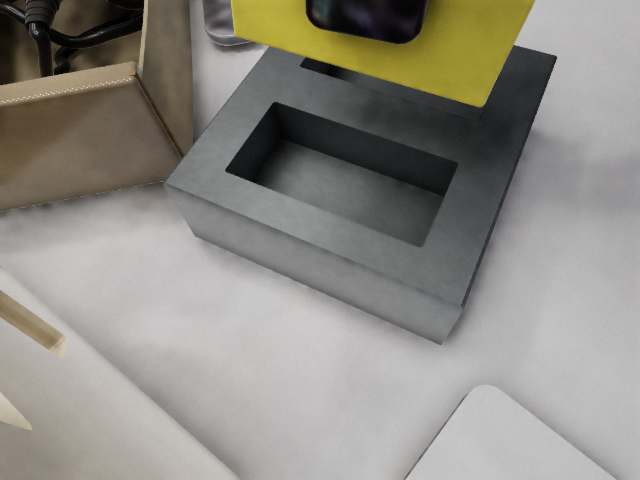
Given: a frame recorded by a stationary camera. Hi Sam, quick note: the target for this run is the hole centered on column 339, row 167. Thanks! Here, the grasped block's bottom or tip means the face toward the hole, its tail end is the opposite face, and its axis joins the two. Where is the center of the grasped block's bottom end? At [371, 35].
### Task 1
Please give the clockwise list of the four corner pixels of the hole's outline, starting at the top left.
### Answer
[273, 101], [459, 163], [421, 248], [223, 171]
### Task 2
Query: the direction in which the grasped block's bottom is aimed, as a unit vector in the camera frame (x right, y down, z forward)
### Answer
[-0.06, 0.49, 0.87]
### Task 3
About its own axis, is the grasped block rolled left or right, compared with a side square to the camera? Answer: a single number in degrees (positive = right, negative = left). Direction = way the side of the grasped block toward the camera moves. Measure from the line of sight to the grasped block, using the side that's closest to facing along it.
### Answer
-9.8
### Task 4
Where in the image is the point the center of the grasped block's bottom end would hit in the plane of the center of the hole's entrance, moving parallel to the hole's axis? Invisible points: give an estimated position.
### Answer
[367, 126]
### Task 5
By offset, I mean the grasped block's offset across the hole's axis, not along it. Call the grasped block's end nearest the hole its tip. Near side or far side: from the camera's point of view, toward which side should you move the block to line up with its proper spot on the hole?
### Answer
Near side
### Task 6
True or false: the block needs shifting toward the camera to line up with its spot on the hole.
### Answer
True
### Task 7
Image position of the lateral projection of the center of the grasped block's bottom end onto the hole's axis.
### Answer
[336, 81]
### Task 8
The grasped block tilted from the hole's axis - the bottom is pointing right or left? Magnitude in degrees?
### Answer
Left, 6.9 degrees
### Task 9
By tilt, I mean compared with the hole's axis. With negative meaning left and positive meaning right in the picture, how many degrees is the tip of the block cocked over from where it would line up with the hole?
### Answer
-6.9°
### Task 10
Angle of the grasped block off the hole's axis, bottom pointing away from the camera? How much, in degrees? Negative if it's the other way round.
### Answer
-1.5
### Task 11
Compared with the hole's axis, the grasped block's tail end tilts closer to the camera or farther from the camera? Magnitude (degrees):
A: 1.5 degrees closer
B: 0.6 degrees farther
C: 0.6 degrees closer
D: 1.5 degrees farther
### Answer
D
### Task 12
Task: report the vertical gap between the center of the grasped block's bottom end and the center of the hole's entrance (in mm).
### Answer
31 mm
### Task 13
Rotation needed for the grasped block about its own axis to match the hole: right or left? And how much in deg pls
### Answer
Left, 7.0 degrees
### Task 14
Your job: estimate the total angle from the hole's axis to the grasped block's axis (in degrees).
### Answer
7.1 degrees
